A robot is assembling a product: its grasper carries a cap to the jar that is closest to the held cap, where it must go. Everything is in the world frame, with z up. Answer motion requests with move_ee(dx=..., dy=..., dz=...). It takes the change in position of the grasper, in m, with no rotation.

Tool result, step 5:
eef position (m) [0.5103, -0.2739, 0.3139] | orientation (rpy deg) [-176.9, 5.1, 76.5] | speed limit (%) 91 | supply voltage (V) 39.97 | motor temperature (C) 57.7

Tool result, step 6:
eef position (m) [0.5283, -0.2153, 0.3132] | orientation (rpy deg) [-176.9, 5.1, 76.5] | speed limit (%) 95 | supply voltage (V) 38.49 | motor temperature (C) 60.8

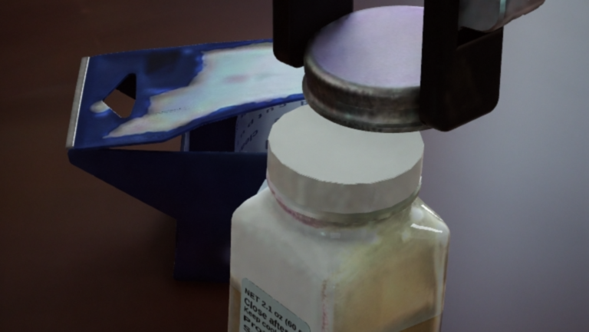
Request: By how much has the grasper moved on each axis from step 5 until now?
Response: [0.0180, 0.0586, -0.0007]
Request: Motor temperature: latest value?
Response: 60.8 C
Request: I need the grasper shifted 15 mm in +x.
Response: move_ee(dx=0.0150, dy=0.0000, dz=0.0000)
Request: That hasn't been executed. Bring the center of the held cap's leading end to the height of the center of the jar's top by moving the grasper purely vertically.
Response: move_ee(dx=0.0000, dy=0.0000, dz=-0.0260)
